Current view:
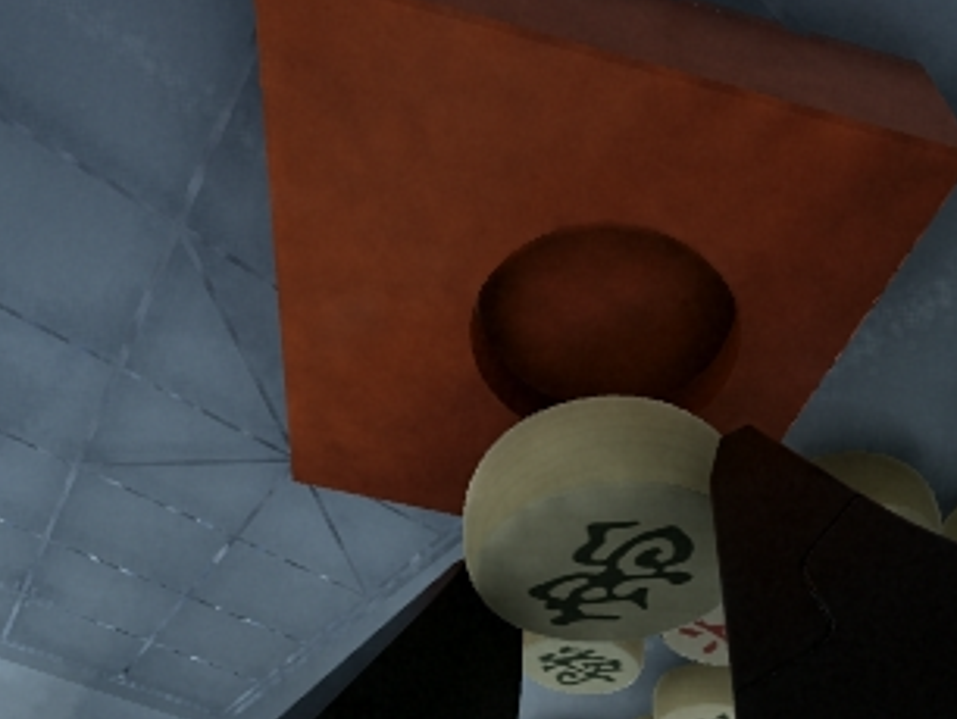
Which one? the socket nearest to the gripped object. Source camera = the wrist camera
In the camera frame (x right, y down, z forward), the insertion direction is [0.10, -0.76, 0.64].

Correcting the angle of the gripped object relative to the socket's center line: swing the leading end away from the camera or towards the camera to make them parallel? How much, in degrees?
towards, 1 degree
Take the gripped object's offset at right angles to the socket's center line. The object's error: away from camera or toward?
Away from the camera.
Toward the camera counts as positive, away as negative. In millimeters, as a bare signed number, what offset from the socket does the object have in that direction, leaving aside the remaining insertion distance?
-9.5
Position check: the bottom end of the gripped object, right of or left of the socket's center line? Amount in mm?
right, 1.2 mm
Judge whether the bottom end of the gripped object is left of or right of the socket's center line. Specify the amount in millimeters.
right, 1.2 mm
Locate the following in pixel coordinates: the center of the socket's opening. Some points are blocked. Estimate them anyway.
(602, 347)
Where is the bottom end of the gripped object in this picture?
(602, 491)
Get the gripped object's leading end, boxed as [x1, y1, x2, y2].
[470, 390, 736, 568]
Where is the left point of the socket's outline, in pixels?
(470, 342)
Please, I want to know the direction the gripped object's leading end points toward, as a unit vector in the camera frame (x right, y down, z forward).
[-0.03, -0.75, 0.66]
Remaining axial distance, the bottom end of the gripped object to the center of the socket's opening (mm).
18.3 mm
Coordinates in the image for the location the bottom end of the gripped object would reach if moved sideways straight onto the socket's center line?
(596, 441)
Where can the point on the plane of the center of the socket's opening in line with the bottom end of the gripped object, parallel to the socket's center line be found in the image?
(607, 399)
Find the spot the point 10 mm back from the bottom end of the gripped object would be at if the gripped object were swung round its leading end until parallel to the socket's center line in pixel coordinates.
(599, 552)
